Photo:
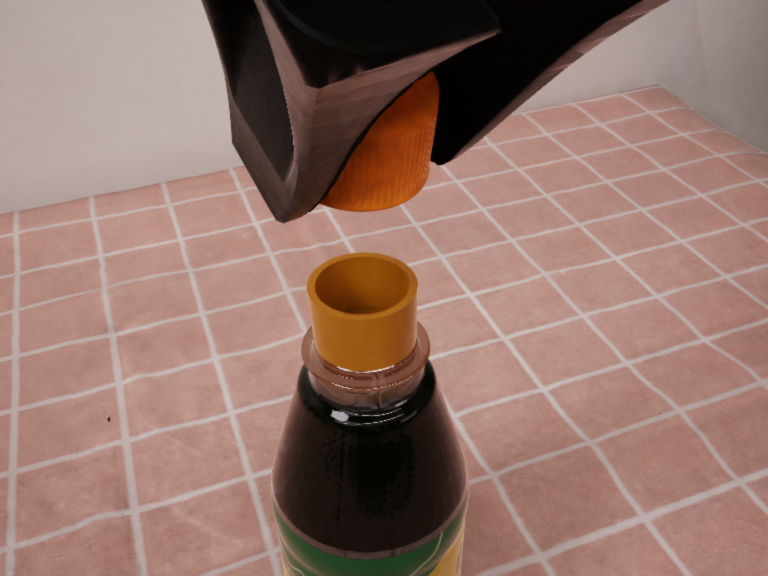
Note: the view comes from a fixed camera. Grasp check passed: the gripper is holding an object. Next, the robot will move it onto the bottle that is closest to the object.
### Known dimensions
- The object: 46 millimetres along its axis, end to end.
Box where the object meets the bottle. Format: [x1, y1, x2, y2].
[160, 60, 490, 390]
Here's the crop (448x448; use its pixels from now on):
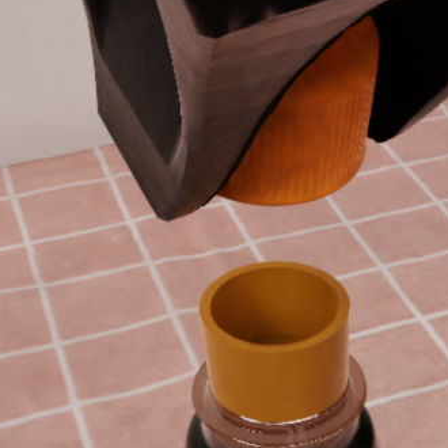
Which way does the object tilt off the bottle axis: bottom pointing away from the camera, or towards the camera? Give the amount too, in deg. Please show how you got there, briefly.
If it were straight, the object would be seen about 62° from end-on
It's seen about 52° from end-on
Its upper end leans 62 - 52 = 10° towards the camera, so its bottom points away from the camera
So: away, 10 deg
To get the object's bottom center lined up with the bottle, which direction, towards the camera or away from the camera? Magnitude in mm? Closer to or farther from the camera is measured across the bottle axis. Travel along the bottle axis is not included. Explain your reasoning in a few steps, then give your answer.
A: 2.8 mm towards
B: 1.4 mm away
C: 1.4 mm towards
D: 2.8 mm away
Bottom at (262, 137), bottle at (274, 304)
Gap along the axis ≈ 30.4 mm
Pushed straight on, it lands at (269, 299)
Its miss has a component of 5.1 px away from the camera
Scale that way ≈ 3.58 px/mm
Offset = 5.1 / 3.58 = 1.4 mm
So: C
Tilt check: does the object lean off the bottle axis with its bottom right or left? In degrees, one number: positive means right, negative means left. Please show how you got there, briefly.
Bottom at (262, 137)
10 mm back along its center line: (269, 82)
If it were straight, that would be at (260, 75)
The difference has a component of 8.3 px right
At about 6.95 px/mm, that's 8.3 / 6.95 = 1.2 mm
Its upper end leans asin(1.2 / 10) = 7° that way, so its bottom points left
So: -7
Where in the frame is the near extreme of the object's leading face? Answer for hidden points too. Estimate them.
(262, 208)
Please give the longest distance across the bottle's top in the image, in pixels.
150 px
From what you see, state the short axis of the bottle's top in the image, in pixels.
91 px
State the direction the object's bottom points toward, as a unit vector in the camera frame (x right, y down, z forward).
[-0.12, 0.66, 0.74]
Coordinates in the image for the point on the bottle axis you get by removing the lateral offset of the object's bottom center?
(268, 142)
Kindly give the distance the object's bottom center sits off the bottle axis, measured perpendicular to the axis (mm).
1.7 mm
